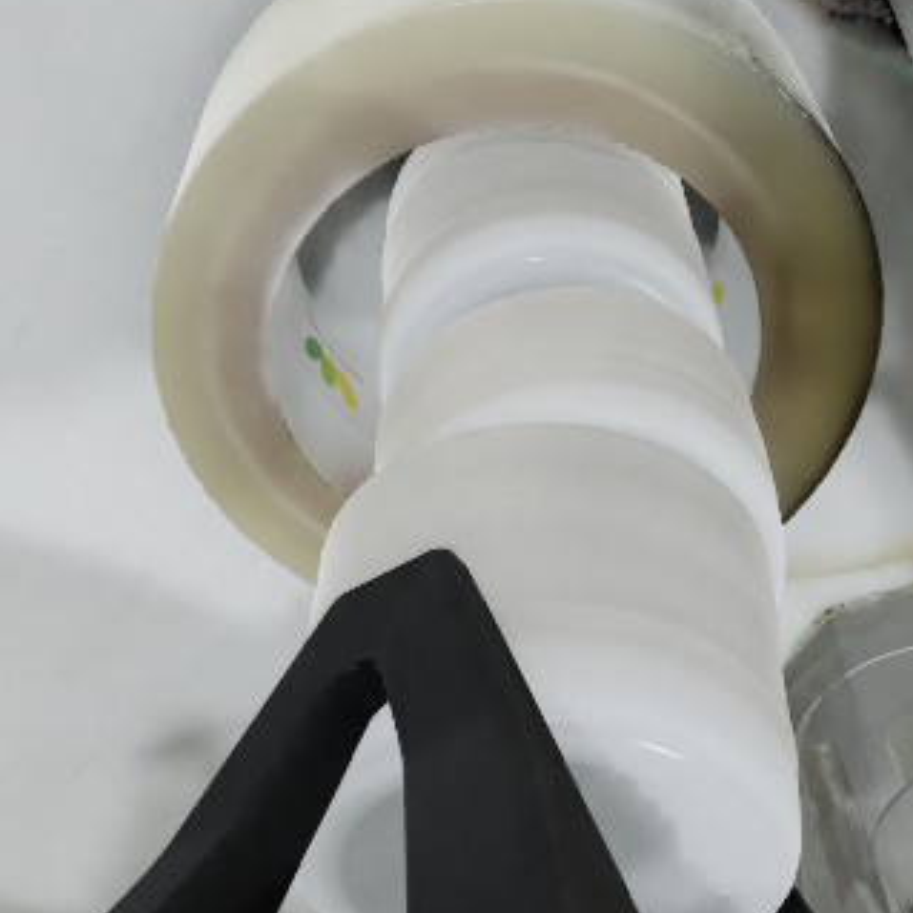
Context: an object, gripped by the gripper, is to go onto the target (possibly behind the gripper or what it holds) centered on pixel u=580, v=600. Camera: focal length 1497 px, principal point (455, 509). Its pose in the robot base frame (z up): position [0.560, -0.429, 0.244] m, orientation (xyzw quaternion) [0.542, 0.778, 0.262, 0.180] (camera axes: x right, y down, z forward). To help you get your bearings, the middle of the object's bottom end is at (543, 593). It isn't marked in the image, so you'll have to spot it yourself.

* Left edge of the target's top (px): (382, 617)
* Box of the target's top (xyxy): [381, 436, 779, 740]
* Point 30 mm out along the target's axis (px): (600, 779)
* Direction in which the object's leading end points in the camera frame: [0.06, -0.69, 0.72]
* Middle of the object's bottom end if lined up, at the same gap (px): (584, 633)
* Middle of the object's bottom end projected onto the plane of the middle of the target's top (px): (541, 560)
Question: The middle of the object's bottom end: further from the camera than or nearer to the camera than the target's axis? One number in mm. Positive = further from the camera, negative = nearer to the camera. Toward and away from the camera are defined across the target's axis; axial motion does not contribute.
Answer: -7
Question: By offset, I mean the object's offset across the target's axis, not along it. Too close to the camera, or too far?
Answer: Too close.
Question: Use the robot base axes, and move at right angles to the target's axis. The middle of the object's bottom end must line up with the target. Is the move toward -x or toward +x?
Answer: +x
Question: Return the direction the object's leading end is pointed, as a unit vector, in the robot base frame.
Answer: [-0.13, 0.02, -0.99]
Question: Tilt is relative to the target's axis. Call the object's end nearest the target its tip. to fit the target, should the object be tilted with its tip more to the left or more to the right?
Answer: left
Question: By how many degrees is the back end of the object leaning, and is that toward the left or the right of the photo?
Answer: 4.2°, toward the left.
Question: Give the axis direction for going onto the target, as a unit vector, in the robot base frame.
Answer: [0.00, 0.00, -1.00]
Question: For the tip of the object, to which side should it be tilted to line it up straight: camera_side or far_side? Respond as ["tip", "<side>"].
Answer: ["tip", "far_side"]
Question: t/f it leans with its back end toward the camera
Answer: false
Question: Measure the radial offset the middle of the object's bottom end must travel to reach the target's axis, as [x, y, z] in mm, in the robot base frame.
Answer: [4.1, 7.0, 0.0]
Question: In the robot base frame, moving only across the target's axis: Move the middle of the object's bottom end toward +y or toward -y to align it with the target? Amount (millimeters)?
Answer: 7 mm +y
